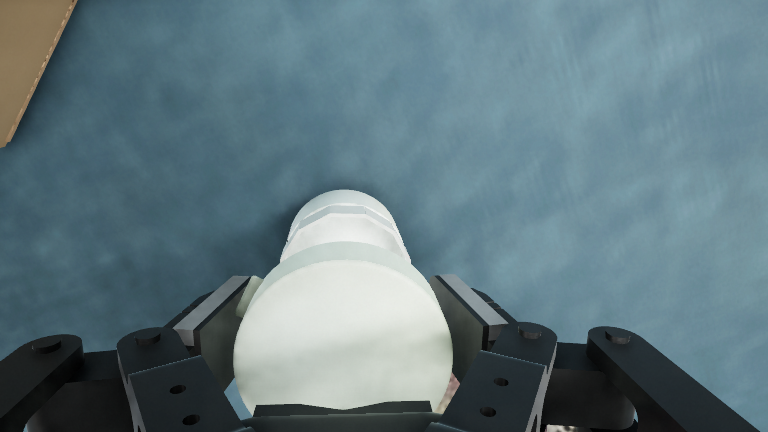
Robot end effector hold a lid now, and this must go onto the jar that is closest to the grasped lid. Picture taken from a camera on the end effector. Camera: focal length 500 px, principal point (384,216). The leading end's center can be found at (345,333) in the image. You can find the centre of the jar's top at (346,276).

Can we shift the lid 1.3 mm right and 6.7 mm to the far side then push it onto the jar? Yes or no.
Yes. It's already straight, so go ahead.
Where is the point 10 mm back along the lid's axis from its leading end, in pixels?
(344,352)
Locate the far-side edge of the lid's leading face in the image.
(349,418)
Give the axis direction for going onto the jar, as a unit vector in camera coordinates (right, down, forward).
[-0.10, -0.26, 0.96]
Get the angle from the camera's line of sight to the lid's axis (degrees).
27.9°
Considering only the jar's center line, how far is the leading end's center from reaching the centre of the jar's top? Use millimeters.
58.3 mm
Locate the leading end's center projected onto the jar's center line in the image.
(350,355)
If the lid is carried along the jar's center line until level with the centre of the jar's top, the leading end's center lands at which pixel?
(342,260)
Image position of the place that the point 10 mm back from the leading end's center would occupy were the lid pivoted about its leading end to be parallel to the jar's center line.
(345,352)
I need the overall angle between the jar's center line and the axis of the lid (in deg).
1.3°
